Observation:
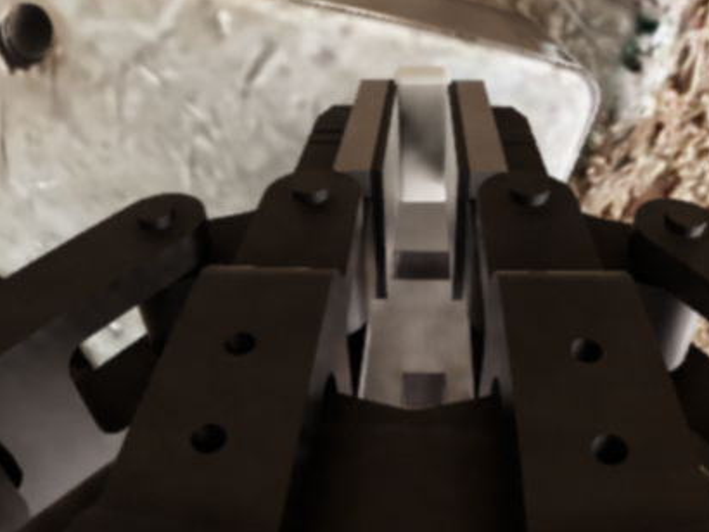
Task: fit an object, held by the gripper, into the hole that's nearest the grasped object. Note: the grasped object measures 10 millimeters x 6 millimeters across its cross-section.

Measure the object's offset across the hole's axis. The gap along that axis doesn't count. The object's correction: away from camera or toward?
Toward the camera.
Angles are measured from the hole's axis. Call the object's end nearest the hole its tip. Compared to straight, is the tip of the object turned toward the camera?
No
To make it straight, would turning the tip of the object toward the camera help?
Yes
